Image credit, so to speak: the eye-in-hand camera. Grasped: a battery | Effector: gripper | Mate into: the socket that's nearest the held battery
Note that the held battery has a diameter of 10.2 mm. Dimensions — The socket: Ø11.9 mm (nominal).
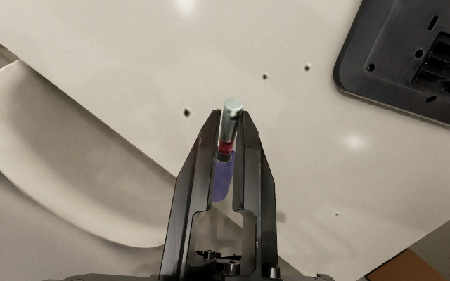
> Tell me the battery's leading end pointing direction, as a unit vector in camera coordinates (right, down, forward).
[-0.11, 0.60, 0.79]

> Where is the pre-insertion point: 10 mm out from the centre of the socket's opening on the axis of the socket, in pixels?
[225, 146]

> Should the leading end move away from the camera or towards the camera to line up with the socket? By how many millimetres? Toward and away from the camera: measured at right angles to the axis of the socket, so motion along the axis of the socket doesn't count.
Towards, 1.7 mm

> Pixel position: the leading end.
[224, 149]

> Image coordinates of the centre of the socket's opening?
[223, 155]

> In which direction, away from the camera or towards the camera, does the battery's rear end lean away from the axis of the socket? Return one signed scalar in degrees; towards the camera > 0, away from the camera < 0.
11

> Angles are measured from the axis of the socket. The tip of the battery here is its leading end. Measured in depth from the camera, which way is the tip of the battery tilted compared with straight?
Away from the camera

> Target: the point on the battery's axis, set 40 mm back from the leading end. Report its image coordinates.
[232, 109]

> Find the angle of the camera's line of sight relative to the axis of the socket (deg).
43°

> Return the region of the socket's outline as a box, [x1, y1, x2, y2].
[215, 150, 231, 162]

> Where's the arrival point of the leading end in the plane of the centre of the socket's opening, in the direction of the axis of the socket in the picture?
[223, 154]
